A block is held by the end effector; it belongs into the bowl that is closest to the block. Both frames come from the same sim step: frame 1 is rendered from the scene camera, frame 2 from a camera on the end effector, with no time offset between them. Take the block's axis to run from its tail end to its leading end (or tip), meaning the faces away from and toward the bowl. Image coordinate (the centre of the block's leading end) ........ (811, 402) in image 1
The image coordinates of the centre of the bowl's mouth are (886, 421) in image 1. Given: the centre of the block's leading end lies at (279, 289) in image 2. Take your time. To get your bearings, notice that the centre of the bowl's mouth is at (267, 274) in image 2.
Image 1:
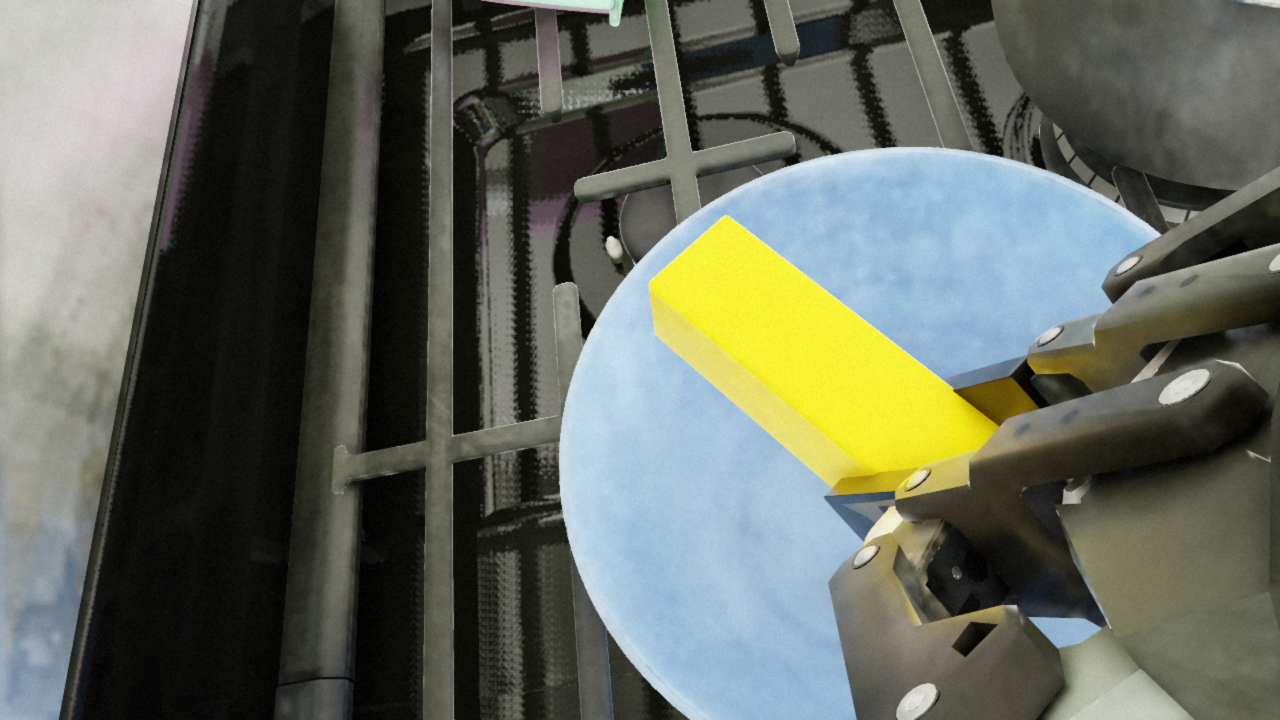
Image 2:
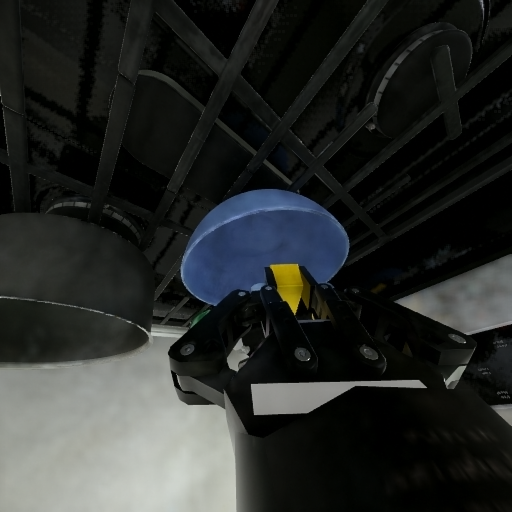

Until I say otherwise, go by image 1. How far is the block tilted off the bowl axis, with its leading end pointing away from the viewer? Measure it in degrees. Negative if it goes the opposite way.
+1
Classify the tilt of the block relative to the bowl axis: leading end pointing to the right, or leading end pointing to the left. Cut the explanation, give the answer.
left
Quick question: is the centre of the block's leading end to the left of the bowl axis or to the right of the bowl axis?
left
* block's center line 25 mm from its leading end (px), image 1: (821, 355)
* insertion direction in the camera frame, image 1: [0.21, 0.46, 0.86]
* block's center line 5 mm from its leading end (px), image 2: (280, 293)
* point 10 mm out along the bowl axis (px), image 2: (268, 282)
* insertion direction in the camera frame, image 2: [-0.14, -0.76, 0.63]
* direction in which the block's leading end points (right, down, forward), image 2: [-0.06, -0.69, 0.72]
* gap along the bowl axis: 13.0 mm
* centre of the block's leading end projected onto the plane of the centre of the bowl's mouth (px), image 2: (276, 279)
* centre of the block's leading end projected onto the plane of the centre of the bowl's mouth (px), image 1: (814, 424)
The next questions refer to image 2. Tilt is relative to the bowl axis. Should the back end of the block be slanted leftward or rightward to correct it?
It should be slanted rightward.
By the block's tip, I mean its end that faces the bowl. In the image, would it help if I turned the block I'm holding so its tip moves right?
No
